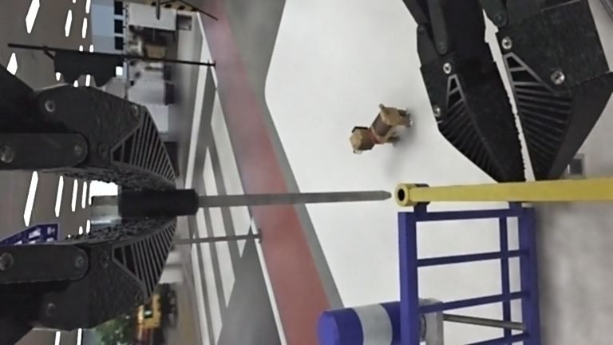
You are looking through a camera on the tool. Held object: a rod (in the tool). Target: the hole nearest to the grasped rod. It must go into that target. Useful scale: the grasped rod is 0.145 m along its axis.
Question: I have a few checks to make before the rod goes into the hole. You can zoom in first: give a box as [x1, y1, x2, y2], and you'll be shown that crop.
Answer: [330, 150, 430, 250]
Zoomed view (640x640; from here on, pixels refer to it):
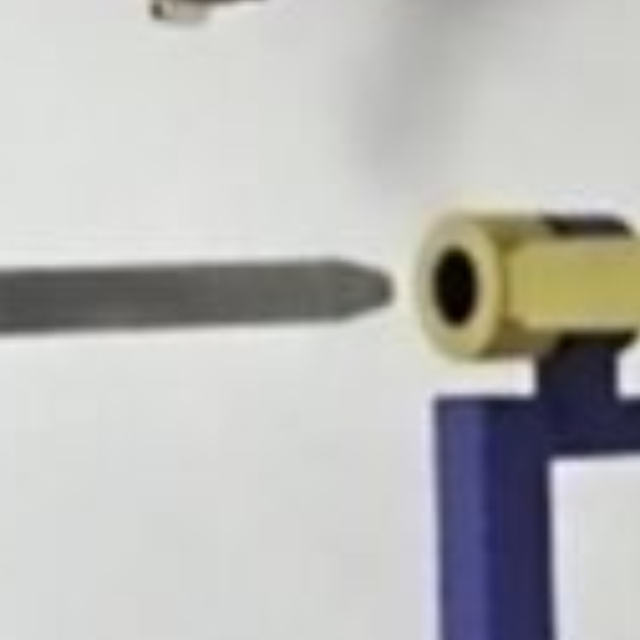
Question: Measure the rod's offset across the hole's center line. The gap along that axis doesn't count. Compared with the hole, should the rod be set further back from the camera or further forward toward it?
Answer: Further back
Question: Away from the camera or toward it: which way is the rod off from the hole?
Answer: toward
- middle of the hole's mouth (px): [454, 287]
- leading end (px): [384, 289]
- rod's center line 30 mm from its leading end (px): [93, 299]
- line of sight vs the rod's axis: 56.3°
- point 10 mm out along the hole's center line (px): [364, 289]
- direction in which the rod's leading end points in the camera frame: [0.92, -0.01, 0.39]
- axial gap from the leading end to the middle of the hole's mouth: 9 mm
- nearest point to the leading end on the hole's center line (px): [373, 289]
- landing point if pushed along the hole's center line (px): [465, 287]
